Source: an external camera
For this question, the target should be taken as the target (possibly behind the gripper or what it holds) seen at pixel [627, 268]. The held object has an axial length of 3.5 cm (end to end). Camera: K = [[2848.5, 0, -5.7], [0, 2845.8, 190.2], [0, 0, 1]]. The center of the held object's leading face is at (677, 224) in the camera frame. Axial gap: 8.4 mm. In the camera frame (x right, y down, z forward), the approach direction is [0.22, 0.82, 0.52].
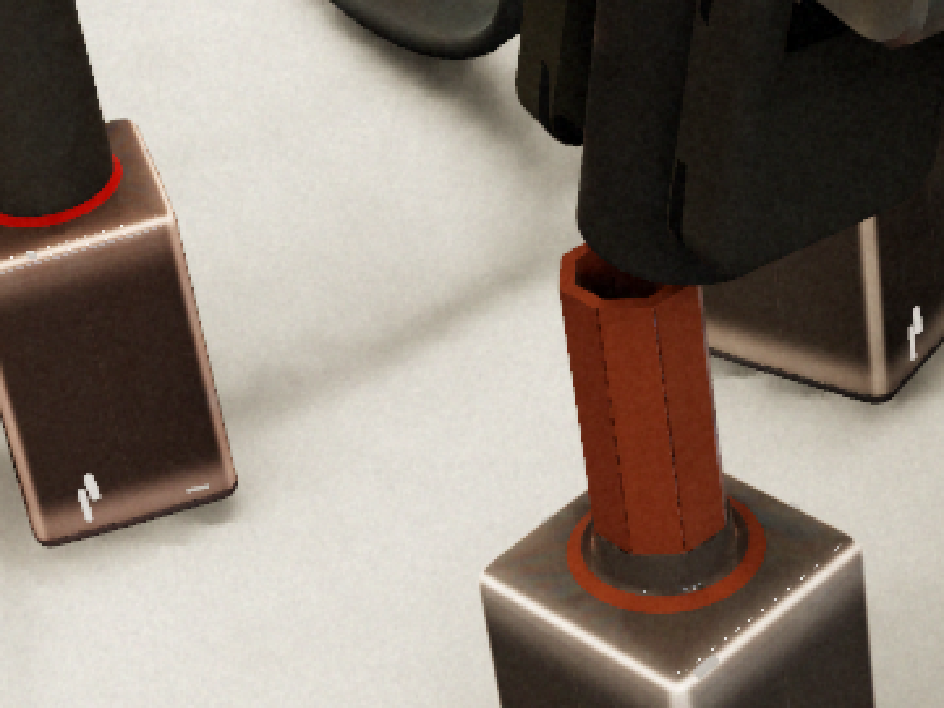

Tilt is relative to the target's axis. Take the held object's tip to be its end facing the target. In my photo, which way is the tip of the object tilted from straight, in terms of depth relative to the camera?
Away from the camera

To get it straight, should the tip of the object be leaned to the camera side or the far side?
Lean it 5° to the camera side.

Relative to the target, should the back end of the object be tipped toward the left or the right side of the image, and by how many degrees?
Toward the left side, 11 degrees

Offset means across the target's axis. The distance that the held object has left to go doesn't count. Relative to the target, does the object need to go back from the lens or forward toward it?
Back from the lens, 6.2 mm.
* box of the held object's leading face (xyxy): [575, 164, 779, 287]
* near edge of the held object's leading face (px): (684, 288)
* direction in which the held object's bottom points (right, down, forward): [0.05, 0.79, 0.61]
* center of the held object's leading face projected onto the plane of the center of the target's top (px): (686, 303)
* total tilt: 12°
